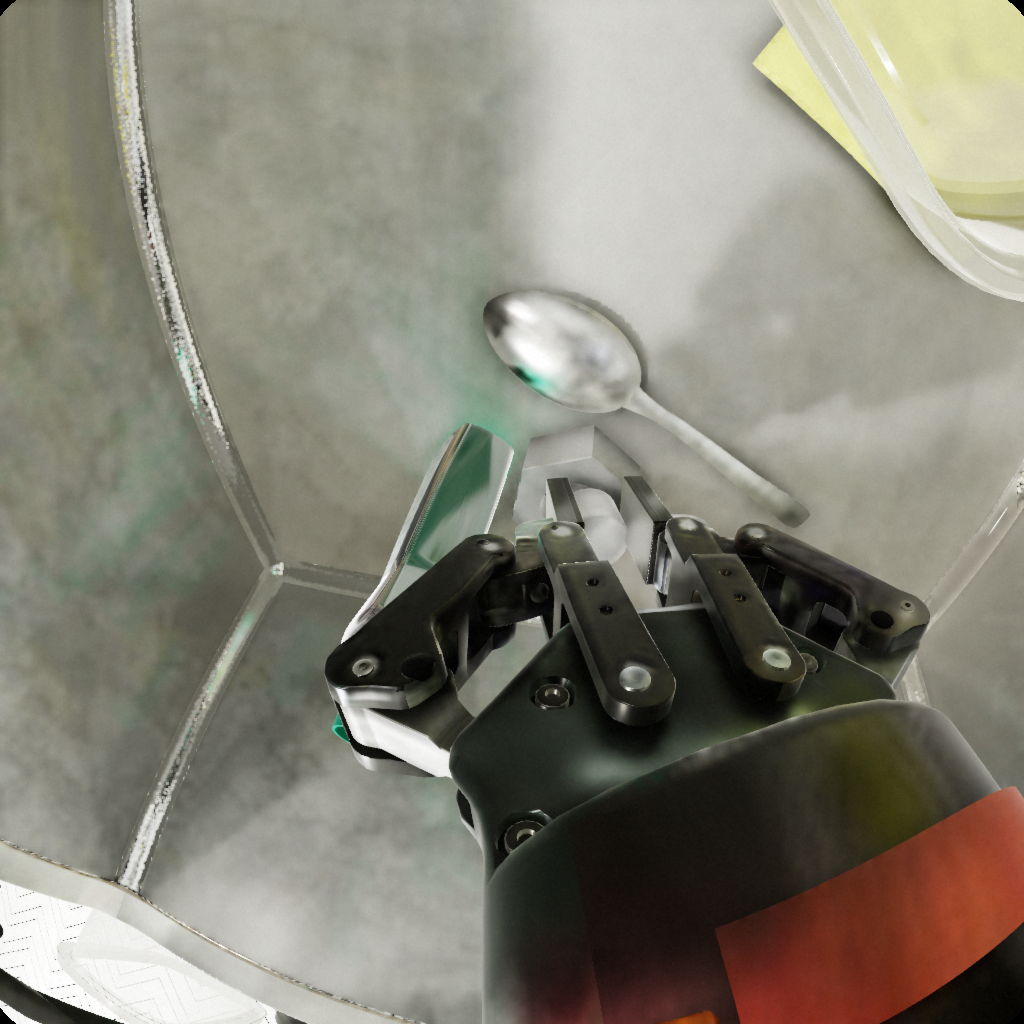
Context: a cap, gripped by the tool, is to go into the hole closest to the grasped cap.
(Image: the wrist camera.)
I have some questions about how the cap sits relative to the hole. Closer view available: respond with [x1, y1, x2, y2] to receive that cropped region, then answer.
[510, 430, 680, 600]
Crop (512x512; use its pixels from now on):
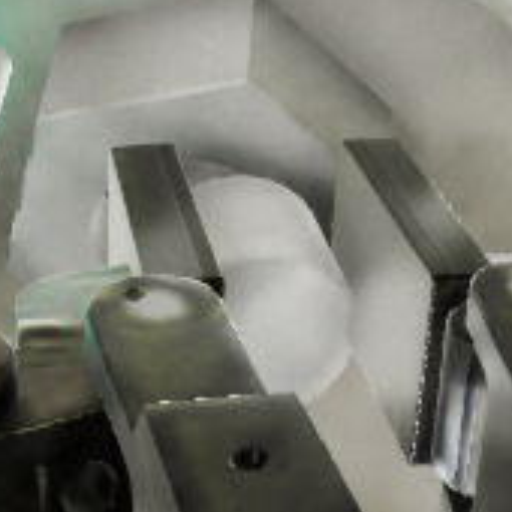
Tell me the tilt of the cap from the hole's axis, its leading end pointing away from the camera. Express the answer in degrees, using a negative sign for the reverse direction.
12
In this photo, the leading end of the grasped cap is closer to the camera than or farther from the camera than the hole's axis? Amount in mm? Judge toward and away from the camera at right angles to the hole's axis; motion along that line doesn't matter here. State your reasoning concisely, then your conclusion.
Leading end at x=228, y=258, hole at x=192, y=239
Gap along the axis ≈ 4.4 mm
Pushed straight in, it lands at x=230, y=234
Its miss has a component of 9.5 px closer to the camera
Scale that way ≈ 5.88 px/mm
Offset = 9.5 / 5.88 = 1.6 mm
Final answer: 1.6 mm closer
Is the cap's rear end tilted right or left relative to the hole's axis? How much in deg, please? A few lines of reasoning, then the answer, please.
Leading end at x=228, y=258
10 mm back along its center line: x=246, y=303
If it were straight, that would be at x=222, y=315
The difference has a component of 22.5 px right
At about 8.45 px/mm, that's 22.5 / 8.45 = 2.7 mm
Its rear end leans asin(2.7 / 10) = 16° that way, so its leading end points left
Final answer: 16 degrees right
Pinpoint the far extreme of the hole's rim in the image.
x=185, y=311
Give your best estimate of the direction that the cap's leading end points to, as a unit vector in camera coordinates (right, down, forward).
[-0.09, -0.53, 0.85]
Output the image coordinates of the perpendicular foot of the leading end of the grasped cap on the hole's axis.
x=189, y=263
